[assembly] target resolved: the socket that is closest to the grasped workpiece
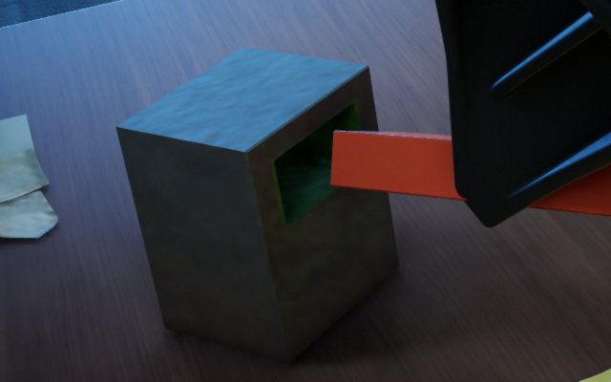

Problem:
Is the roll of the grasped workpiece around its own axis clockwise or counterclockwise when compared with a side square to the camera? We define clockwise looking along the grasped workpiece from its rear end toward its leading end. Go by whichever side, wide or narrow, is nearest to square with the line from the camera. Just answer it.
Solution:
counterclockwise

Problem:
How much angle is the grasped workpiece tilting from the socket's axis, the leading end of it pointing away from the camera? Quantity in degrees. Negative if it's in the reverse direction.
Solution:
3

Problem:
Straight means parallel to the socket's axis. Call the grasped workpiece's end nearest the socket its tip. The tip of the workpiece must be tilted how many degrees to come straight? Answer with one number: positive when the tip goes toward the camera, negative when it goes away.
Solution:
+3°

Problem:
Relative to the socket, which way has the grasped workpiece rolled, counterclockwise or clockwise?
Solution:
clockwise

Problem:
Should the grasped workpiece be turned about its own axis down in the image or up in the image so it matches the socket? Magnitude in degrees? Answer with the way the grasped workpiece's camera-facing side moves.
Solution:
down, 26°

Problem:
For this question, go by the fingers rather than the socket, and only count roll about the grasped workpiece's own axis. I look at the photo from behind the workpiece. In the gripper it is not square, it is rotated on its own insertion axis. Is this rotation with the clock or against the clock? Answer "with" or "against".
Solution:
with

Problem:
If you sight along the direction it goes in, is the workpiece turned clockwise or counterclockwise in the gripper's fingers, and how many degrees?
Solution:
Clockwise, 28 degrees

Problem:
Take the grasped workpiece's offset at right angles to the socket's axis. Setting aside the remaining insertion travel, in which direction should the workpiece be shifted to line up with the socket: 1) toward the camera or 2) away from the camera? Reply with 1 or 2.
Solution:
1

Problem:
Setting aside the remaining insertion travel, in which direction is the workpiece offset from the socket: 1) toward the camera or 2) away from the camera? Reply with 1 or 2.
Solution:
2

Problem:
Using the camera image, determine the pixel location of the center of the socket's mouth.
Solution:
[320, 163]

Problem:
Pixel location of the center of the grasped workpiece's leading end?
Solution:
[366, 158]

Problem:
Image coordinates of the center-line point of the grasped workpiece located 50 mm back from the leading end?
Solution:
[542, 174]

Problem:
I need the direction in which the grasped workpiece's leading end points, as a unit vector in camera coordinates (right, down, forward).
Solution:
[-0.76, -0.09, 0.64]

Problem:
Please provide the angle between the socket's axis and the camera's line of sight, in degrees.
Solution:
54°

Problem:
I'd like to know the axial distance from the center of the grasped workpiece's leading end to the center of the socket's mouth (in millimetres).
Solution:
9.5 mm

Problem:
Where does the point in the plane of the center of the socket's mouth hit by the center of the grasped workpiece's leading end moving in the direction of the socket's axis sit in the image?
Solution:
[335, 152]

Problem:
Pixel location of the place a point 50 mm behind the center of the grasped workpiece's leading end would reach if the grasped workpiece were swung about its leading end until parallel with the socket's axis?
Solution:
[546, 191]
